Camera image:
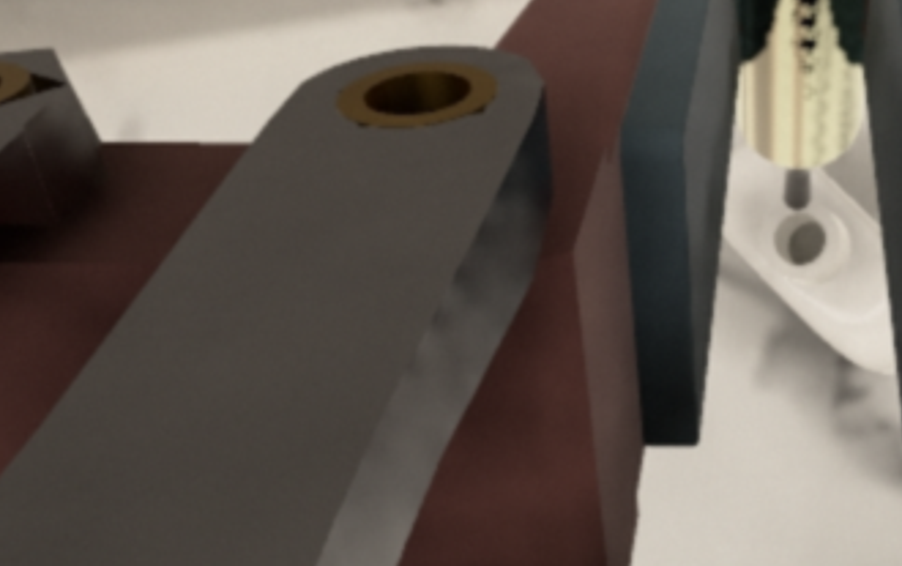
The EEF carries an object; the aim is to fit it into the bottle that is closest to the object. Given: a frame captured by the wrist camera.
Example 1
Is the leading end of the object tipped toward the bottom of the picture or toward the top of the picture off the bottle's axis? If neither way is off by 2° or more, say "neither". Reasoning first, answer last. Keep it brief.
Leading end at [797, 196]
50 mm back along its center line: [801, 45]
If it were straight, that would be at [704, 123]
The difference has a component of 76.7 px toward the top of the picture
At about 10.21 px/mm, that's 76.7 / 10.21 = 7.5 mm
Its tail end leans asin(7.5 / 50) = 9° that way, so its leading end points toward the bottom of the picture
So: down
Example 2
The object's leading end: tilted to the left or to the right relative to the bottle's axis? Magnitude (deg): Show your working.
Leading end at [797, 196]
50 mm back along its center line: [801, 45]
If it were straight, that would be at [704, 123]
The difference has a component of 93.7 px to the right
At about 10.19 px/mm, that's 93.7 / 10.19 = 9.2 mm
Its tail end leans asin(9.2 / 50) = 11° that way, so its leading end points to the left
So: 11° left
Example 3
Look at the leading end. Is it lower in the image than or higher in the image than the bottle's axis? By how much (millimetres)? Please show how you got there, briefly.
Leading end at [797, 196], bottle at [799, 239]
Gap along the axis ≈ 0.6 mm
Pushed straight in, it lands at [798, 196]
Its miss has a component of 42.7 px toward the top of the picture
Scale that way ≈ 7.25 px/mm
Offset = 42.7 / 7.25 = 5.9 mm
So: 5.9 mm higher
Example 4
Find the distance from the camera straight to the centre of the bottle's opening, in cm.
16.3 cm
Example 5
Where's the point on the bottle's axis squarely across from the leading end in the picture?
[798, 238]
